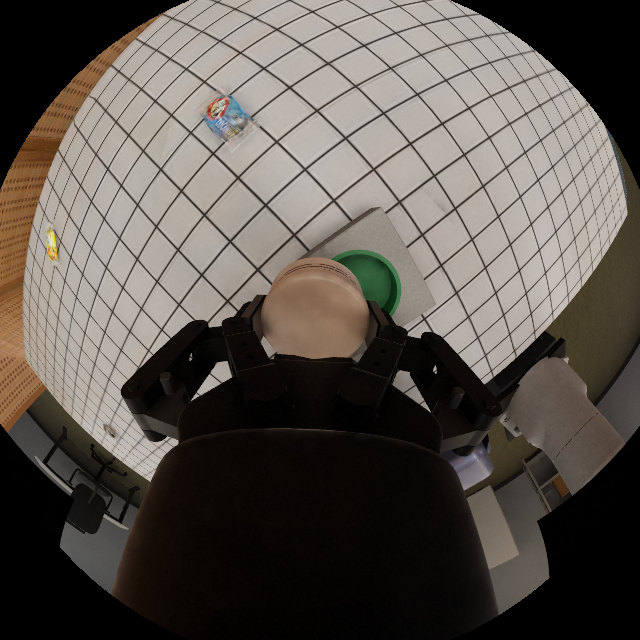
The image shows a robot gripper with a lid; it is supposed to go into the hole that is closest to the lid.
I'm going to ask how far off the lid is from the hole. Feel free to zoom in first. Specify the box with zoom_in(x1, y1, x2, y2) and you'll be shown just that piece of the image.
zoom_in(200, 150, 450, 400)
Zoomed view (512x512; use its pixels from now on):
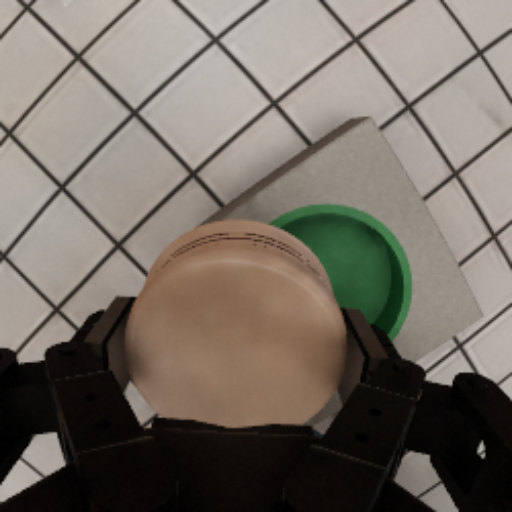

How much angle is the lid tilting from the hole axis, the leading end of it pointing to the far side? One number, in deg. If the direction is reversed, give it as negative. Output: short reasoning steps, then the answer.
If it were straight, the lid would be seen about 21° from end-on
It's seen about 27° from end-on
Its rear end leans 27 - 21 = 6° to the far side, so its leading end points to the near side
=> -6

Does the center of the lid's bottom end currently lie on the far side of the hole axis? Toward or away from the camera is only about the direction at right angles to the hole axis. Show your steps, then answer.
Leading end at [237, 312], hole at [324, 295]
Gap along the axis ≈ 30.2 mm
Pushed straight in, it lands at [237, 284]
Its miss has a component of 32.1 px to the near side
Scale that way ≈ 2.39 px/mm
Offset = 32.1 / 2.39 = 13.4 mm
=> no

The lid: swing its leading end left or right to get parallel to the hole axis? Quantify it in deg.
3° left
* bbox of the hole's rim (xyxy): [242, 213, 403, 368]
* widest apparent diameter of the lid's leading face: 191 px
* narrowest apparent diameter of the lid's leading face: 170 px
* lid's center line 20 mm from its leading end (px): [236, 342]
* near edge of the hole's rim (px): [306, 215]
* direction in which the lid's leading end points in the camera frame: [0.01, -0.52, 0.85]
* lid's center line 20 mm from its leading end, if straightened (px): [237, 336]
